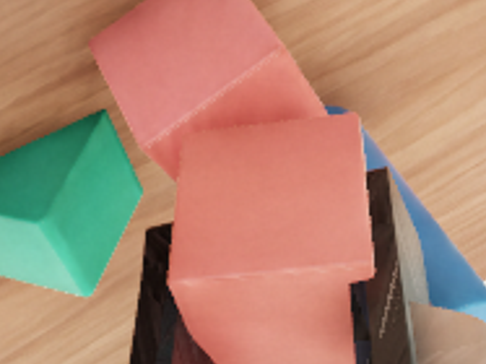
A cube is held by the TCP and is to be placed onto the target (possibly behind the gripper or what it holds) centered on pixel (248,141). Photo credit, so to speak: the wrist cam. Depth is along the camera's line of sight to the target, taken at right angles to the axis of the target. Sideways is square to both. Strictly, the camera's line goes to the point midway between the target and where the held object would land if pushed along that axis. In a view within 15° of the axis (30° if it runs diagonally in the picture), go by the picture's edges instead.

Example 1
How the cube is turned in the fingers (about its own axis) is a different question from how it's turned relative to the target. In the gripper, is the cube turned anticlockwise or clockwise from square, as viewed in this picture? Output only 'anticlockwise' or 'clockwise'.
clockwise
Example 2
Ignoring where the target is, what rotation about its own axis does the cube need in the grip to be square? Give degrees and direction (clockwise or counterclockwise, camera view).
12° counterclockwise
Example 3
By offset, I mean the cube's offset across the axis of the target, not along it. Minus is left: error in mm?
1.5 mm
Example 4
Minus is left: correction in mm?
-1.5 mm
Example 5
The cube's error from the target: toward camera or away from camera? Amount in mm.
Away from camera, 1.3 mm.
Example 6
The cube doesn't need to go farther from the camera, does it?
No, it doesn't.
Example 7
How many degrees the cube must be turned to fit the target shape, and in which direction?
16° counterclockwise
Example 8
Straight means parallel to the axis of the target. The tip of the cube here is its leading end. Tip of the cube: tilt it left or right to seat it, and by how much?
Left by 24°
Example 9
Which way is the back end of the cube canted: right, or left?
It's canted left.
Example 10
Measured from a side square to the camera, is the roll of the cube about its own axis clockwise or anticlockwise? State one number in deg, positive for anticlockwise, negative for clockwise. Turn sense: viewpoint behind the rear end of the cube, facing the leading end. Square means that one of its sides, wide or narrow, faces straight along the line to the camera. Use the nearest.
7
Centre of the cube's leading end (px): (282, 180)
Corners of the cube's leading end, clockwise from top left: (180, 130), (360, 109), (373, 224), (217, 239)
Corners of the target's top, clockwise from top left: (138, 150), (285, 45), (343, 134), (216, 224)
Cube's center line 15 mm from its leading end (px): (284, 252)
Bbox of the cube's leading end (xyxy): [180, 109, 373, 239]
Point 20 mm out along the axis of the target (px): (300, 223)
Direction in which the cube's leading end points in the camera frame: [0.00, -0.73, 0.69]
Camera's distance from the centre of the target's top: 15.3 cm
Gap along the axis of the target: 10.0 mm
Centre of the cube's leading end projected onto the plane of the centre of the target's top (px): (257, 141)
